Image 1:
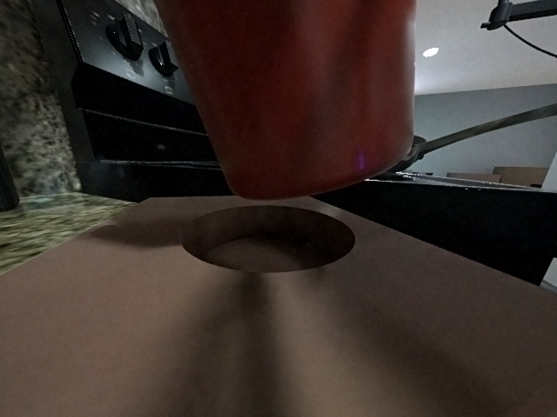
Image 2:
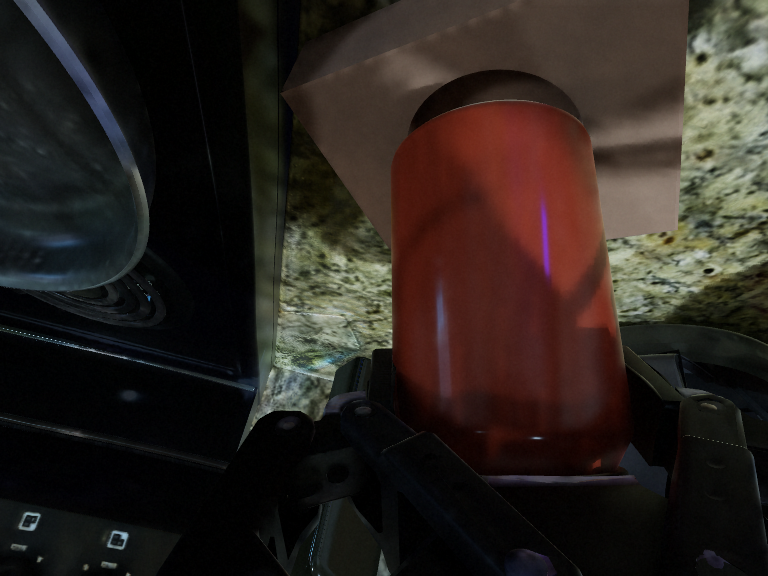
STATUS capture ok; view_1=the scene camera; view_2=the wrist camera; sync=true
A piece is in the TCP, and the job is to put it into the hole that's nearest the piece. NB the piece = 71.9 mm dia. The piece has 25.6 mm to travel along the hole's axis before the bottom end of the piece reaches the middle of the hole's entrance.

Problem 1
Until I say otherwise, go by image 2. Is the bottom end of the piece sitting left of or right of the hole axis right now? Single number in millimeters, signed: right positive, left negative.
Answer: -2
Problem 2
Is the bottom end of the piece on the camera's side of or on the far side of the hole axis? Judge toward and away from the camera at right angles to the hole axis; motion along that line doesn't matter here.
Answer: Camera's side
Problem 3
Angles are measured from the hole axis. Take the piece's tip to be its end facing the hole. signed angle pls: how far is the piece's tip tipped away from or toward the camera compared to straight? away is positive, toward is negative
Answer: -18°
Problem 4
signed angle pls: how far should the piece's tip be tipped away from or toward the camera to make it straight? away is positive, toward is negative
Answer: +18°
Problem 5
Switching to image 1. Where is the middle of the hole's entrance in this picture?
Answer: [269, 224]
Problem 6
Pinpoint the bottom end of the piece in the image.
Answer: [310, 170]
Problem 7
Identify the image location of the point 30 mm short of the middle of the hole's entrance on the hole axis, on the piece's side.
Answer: [271, 158]
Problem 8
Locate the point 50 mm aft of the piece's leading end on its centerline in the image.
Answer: [281, 27]
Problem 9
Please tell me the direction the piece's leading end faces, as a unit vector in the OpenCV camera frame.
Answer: [0.27, 0.89, 0.37]
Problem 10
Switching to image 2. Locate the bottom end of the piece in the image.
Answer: [485, 158]
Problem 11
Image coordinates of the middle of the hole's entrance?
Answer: [491, 150]
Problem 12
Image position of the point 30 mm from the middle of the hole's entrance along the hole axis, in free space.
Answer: [487, 200]
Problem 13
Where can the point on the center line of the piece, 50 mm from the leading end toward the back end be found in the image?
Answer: [495, 285]
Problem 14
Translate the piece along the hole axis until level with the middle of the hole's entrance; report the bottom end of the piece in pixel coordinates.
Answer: [489, 115]
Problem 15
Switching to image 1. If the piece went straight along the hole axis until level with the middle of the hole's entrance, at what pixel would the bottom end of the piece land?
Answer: [306, 224]
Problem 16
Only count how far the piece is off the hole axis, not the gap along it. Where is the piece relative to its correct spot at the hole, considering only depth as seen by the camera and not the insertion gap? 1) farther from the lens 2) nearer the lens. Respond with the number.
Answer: 1
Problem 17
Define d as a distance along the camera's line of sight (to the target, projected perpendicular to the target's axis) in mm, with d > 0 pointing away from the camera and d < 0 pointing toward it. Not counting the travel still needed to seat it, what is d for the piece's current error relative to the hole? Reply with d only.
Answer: 3
